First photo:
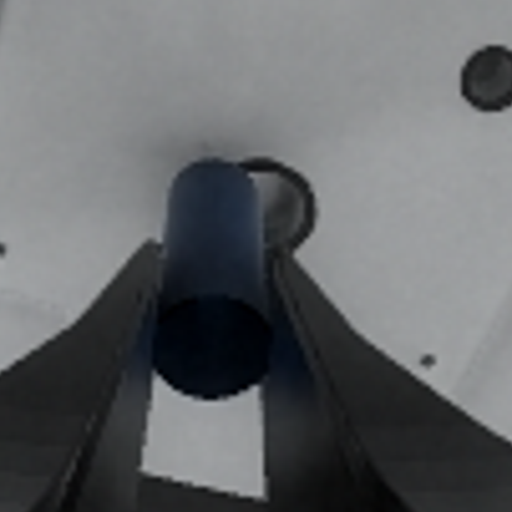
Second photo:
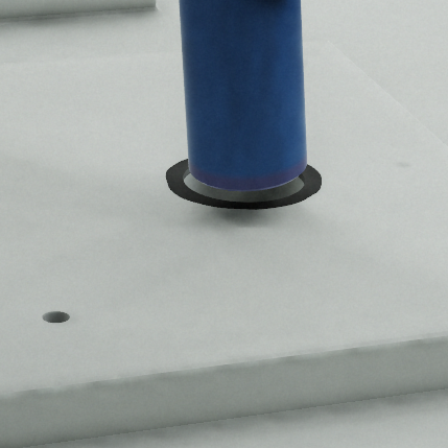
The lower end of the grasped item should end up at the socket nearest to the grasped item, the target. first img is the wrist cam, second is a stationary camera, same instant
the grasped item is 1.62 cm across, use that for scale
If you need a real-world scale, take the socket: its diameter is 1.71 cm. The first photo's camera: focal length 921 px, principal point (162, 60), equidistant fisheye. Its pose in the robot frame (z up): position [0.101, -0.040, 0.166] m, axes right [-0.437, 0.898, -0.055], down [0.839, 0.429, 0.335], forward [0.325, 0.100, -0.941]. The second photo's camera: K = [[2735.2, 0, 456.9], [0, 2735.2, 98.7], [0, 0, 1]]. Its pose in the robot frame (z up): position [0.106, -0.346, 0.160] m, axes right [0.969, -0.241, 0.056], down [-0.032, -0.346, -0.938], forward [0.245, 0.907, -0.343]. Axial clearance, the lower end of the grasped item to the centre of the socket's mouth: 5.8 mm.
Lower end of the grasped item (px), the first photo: (213, 200)
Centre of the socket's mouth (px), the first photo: (258, 213)
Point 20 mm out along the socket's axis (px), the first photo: (263, 271)
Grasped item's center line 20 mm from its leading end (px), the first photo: (212, 249)
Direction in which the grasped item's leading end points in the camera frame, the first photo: [0.06, -0.24, 0.97]
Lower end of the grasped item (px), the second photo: (248, 167)
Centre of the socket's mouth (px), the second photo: (244, 179)
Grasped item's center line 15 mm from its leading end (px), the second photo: (243, 66)
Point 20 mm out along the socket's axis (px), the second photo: (248, 44)
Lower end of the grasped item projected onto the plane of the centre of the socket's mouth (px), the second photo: (247, 207)
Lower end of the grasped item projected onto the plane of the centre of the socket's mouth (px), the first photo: (213, 185)
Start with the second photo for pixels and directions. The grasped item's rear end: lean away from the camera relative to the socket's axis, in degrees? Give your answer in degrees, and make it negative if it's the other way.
-3
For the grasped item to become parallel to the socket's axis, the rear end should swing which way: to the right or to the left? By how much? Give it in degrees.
Right, 4°
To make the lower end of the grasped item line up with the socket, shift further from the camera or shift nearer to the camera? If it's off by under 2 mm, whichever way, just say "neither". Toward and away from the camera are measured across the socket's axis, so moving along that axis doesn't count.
Further
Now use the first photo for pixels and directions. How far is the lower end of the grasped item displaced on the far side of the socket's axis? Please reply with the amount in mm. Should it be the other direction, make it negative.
-6
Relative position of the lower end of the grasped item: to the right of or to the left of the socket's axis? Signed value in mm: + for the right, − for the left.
-8
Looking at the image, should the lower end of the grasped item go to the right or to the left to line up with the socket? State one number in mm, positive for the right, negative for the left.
8
